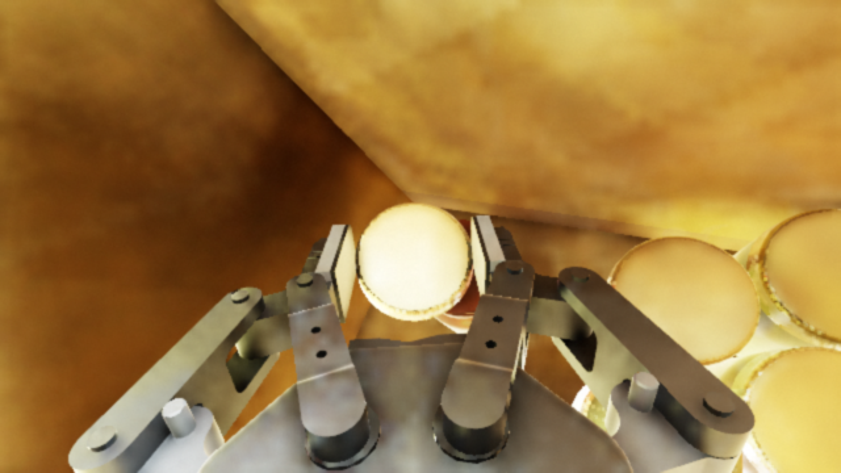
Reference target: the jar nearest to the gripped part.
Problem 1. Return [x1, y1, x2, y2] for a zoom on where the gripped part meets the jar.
[240, 150, 540, 450]
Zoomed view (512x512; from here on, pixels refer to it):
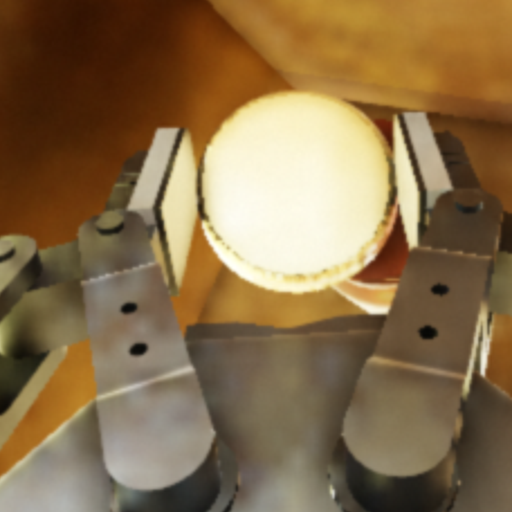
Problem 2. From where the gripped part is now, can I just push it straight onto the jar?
Not yet. Swing the gripped part's top 14° left, pivoting on its bottom. Shift the gripped part 17.9 mm right. Then push it straight on.
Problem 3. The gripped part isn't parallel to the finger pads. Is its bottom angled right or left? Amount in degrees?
0°
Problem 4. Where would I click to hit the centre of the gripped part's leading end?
(297, 192)
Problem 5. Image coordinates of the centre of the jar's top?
(372, 196)
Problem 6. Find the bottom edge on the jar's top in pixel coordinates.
(375, 279)
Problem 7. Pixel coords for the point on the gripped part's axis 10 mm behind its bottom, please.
(295, 180)
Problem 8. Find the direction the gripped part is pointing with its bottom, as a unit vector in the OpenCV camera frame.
[0.04, 0.35, 0.93]
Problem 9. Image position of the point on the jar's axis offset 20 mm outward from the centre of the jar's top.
(356, 172)
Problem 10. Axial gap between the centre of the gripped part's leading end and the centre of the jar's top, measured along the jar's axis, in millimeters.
8.4 mm
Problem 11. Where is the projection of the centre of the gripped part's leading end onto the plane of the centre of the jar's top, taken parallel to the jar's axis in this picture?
(306, 201)
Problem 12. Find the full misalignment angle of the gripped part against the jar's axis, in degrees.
14
